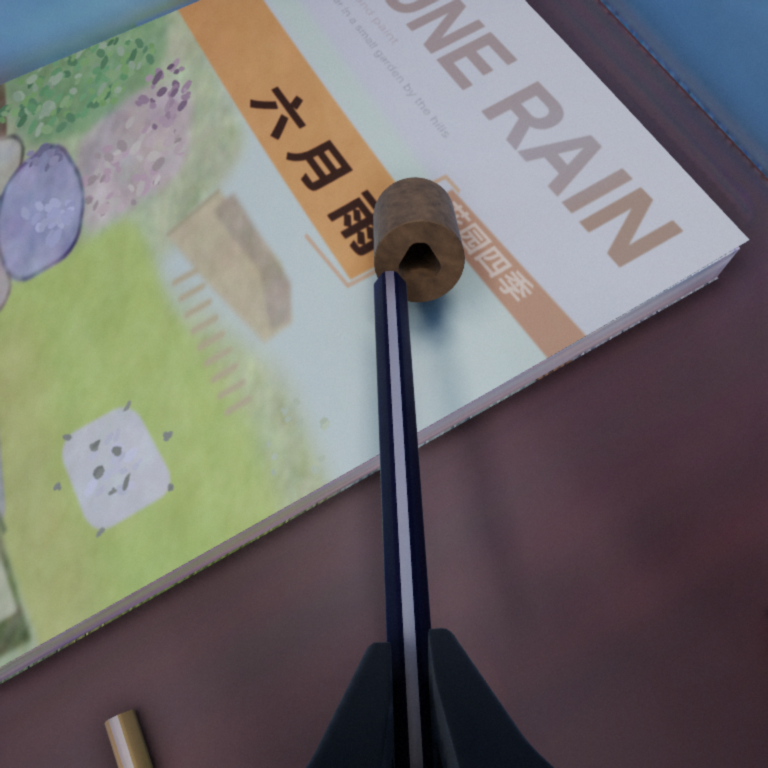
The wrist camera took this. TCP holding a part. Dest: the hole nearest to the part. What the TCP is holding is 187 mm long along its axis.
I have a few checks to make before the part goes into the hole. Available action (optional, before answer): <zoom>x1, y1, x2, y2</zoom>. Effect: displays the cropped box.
<zoom>260, 170, 490, 400</zoom>
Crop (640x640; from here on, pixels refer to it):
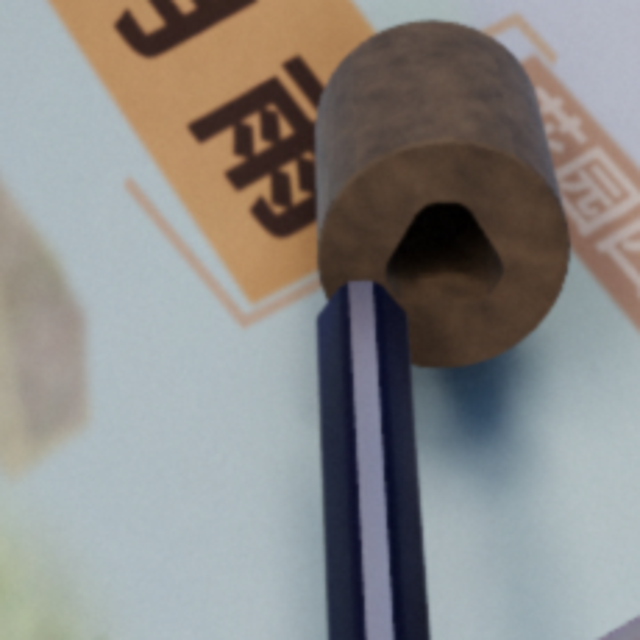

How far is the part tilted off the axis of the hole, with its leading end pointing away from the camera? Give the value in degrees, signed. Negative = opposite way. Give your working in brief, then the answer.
If it were straight, the part would be seen about 28° from end-on
It's seen about 47° from end-on
Its back end leans 47 - 28 = 19° away from the camera, so its leading end points toward the camera
Answer: -19
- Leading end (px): (361, 313)
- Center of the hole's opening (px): (444, 259)
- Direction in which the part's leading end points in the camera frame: [-0.04, -0.82, 0.57]
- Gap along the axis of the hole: 8.3 mm
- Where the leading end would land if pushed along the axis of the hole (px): (359, 265)
